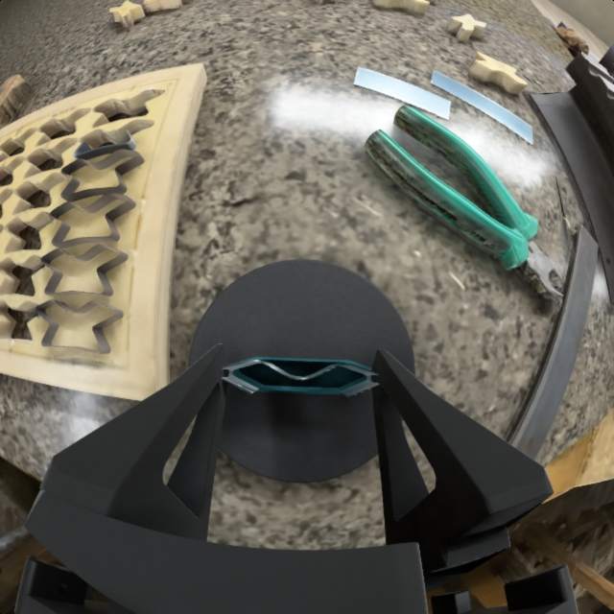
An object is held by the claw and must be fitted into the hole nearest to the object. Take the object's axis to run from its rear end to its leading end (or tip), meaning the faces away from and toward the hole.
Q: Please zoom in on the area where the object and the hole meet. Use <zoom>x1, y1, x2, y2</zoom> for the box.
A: <zoom>150, 200, 440, 490</zoom>
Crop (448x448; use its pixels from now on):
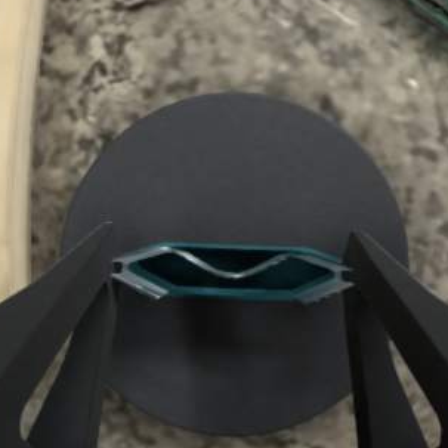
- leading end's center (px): (231, 274)
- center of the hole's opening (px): (236, 272)
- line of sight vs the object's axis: 1.7°
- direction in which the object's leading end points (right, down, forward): [-0.03, 0.21, 0.98]
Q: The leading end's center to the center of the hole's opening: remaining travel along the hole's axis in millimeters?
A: Unclear from nearly end-on: probably 0 to 5 mm. A look from the side would help.
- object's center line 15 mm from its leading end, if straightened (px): (232, 282)
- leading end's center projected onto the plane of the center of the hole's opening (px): (231, 273)
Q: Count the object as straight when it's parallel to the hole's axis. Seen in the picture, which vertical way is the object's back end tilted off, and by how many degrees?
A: Up, 6.0°
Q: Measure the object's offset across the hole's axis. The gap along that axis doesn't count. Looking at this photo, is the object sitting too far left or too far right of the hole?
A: It's sitting too far left.
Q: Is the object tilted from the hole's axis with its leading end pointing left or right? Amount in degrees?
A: 0.9° right
